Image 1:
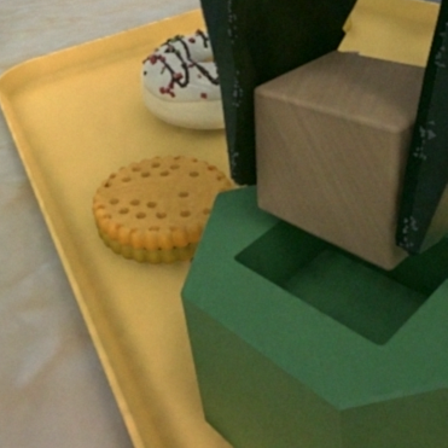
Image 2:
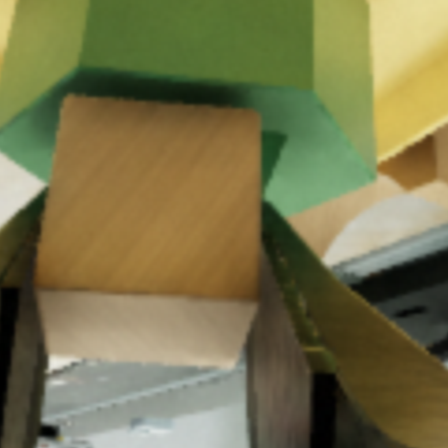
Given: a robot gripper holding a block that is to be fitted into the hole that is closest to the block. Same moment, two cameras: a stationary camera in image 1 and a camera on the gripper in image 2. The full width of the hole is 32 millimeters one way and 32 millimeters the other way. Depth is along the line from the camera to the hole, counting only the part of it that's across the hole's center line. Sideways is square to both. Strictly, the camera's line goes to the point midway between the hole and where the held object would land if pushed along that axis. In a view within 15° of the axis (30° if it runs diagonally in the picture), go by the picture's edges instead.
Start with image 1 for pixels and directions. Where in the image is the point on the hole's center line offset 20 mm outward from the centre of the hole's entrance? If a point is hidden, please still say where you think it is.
x=341, y=170
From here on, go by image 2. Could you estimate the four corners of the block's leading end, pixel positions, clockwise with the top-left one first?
x=63, y=92, x=261, y=107, x=238, y=196, x=70, y=184
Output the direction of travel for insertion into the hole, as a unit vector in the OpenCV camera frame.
[0.07, -0.83, 0.55]
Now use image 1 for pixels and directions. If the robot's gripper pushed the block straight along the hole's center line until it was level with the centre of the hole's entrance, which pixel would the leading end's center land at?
x=357, y=218
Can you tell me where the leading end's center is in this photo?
x=357, y=208
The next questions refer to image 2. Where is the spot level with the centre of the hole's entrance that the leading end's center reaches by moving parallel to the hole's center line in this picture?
x=160, y=133
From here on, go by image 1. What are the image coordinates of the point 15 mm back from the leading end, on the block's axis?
x=359, y=146
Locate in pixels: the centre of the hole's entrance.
x=346, y=254
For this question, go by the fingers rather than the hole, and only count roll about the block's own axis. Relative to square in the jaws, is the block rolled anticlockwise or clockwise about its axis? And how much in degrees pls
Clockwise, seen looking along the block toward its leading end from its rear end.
1 degree clockwise
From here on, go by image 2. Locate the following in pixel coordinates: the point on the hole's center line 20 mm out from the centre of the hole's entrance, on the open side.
x=172, y=277
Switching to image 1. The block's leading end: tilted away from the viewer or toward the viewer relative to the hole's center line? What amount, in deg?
3 degrees toward
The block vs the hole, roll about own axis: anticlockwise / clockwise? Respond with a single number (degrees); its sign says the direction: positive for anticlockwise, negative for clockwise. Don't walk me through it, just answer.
1
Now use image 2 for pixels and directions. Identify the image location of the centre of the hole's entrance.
x=182, y=163
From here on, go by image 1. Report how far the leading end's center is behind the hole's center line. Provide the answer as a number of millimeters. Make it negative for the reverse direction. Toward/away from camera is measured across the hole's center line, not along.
11.8
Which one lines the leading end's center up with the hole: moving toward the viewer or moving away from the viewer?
toward
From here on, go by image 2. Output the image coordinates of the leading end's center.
x=158, y=148
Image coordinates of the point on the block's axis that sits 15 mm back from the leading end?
x=151, y=235
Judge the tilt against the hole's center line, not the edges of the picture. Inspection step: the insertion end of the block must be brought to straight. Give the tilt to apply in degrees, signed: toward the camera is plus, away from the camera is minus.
5°
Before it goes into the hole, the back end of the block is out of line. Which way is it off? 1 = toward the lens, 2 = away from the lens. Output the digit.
1
